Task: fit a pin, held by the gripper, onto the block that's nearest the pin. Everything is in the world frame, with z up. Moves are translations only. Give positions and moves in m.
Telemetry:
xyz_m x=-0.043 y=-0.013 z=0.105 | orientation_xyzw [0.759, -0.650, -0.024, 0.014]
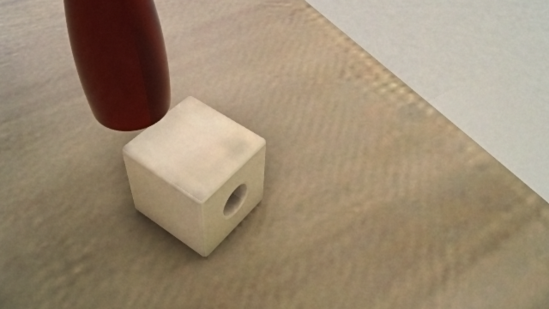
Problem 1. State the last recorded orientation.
[0.759, -0.650, -0.024, 0.014]

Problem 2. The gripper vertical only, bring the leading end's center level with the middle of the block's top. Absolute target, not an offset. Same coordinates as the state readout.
x=-0.043 y=-0.013 z=0.082
